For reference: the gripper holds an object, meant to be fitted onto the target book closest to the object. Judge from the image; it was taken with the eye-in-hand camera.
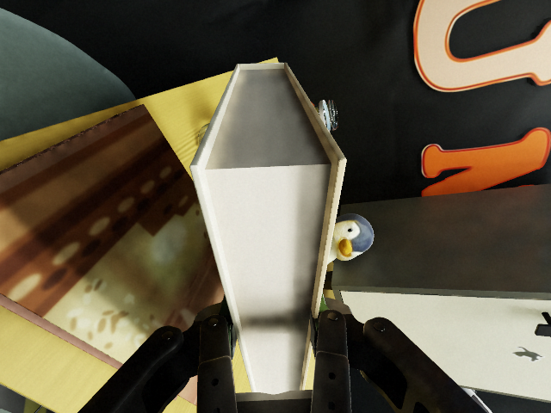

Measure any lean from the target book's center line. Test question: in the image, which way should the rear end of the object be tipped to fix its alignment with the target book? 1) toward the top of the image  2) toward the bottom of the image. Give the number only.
2
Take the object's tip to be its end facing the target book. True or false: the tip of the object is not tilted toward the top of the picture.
True
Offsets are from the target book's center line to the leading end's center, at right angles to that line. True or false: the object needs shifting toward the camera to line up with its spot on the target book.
False
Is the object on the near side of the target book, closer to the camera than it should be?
Yes
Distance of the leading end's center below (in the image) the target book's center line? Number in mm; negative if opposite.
-17.0
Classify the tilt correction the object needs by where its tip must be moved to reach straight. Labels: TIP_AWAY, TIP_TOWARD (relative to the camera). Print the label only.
TIP_AWAY
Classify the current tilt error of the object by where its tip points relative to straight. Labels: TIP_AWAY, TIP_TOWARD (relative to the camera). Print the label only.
TIP_TOWARD
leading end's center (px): x=246, y=244
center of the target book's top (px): x=174, y=264
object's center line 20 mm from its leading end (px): x=270, y=242
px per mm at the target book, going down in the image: 1.0
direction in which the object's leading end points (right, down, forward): [-1.00, 0.05, -0.03]
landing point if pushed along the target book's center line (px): x=168, y=247
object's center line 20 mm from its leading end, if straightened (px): x=268, y=243
